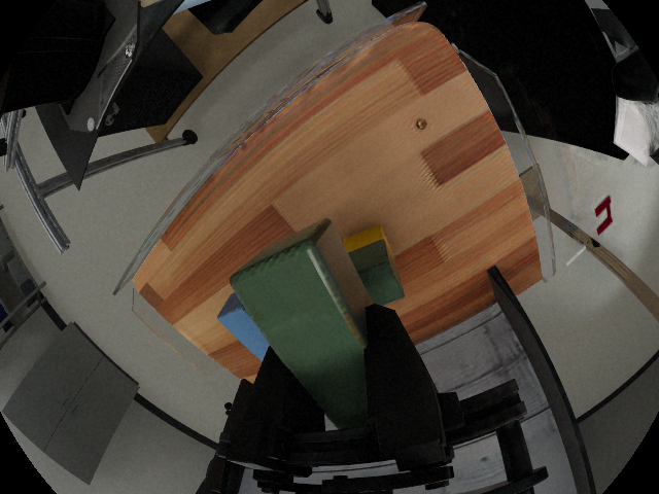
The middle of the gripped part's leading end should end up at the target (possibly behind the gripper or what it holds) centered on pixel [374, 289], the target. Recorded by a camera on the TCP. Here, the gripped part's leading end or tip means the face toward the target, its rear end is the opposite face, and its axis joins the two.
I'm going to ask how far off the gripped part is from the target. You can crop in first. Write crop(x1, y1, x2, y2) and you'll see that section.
crop(190, 150, 490, 450)
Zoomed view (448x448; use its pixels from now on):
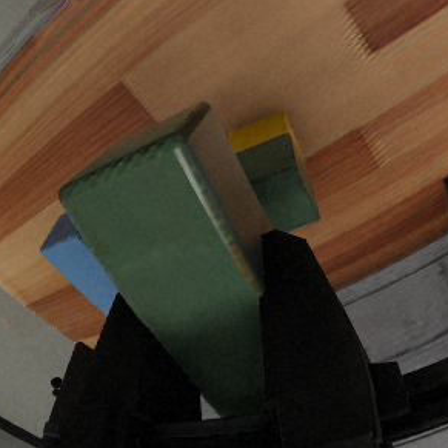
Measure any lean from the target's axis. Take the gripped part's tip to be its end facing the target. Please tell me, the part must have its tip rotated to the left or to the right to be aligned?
To the left.
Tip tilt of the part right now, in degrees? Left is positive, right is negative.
-4°
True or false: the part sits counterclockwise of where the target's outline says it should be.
False.
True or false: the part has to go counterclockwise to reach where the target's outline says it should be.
True.
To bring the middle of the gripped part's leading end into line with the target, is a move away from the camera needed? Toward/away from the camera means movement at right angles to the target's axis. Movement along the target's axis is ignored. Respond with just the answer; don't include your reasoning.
Yes
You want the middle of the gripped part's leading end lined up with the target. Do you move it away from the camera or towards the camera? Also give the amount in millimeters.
Away, 14.4 mm
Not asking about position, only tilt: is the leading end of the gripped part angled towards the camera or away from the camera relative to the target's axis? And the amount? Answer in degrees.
Away, 11°
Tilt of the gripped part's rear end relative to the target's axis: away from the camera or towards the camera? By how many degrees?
Towards, 11°
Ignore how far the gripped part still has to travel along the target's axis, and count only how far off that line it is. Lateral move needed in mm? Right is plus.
14.5 mm
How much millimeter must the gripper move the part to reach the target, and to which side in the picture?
14.5 mm to the right
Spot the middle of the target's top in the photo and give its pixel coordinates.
[275, 207]
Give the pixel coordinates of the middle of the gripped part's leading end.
[232, 263]
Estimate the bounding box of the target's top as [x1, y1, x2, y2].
[223, 163, 324, 245]
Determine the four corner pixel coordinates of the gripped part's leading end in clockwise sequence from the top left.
[108, 147], [208, 97], [331, 346], [247, 367]
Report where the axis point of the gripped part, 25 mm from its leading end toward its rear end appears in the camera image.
[219, 325]
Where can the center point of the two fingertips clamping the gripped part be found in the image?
[223, 278]
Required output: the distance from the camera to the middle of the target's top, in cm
14.9 cm
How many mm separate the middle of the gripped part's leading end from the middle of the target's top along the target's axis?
43.0 mm
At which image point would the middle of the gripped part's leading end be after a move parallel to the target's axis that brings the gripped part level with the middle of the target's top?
[236, 178]
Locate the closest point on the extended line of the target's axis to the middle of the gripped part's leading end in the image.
[283, 293]
